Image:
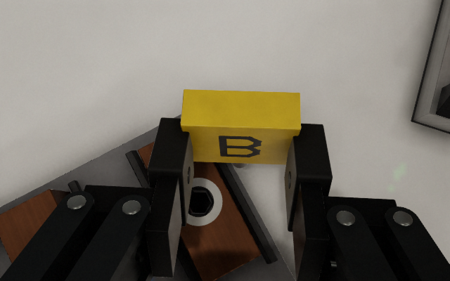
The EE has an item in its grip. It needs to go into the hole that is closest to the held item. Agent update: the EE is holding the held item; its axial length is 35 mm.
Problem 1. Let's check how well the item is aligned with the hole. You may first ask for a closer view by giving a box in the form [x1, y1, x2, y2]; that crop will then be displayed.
[170, 90, 320, 240]
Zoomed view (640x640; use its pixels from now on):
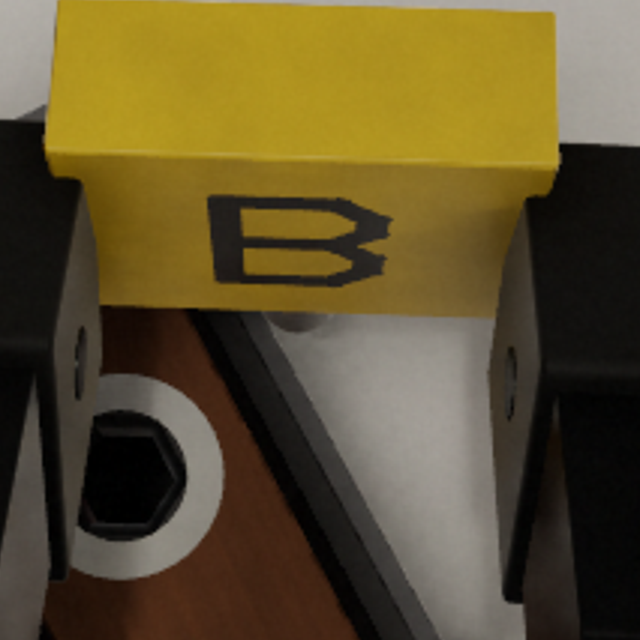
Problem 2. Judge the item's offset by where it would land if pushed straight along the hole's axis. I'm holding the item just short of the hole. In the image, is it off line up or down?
up
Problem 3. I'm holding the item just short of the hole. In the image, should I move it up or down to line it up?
down
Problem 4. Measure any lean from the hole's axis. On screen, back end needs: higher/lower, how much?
Lower, 13°
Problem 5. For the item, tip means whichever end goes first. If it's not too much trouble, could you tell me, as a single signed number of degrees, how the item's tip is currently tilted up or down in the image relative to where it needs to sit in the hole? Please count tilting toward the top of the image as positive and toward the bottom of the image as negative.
-13°
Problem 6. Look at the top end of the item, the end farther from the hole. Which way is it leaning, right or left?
Left
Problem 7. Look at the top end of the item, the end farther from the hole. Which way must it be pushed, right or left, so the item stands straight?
Right
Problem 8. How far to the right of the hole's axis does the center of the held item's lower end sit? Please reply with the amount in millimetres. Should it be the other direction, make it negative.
11.9
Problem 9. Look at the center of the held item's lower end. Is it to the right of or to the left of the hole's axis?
right
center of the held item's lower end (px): [298, 303]
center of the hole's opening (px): [121, 476]
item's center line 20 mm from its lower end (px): [300, 191]
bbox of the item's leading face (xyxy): [259, 267, 336, 339]
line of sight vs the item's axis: 19°
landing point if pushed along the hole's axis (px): [295, 308]
